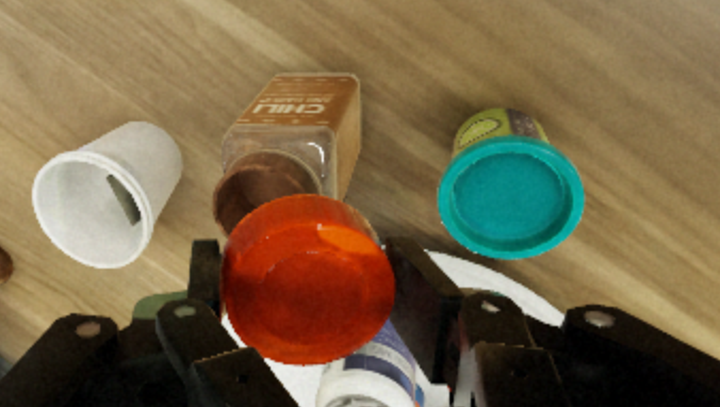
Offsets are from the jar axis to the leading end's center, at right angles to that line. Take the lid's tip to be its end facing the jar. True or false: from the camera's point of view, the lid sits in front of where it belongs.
True

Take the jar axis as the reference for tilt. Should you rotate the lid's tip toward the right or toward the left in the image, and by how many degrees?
Toward the right, 19°

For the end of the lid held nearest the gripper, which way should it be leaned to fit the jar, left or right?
left

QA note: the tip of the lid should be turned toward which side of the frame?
Right

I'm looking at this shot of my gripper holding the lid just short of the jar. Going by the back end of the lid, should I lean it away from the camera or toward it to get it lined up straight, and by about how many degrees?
Away from the camera, 11°

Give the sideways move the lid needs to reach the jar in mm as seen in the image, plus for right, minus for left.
-18 mm
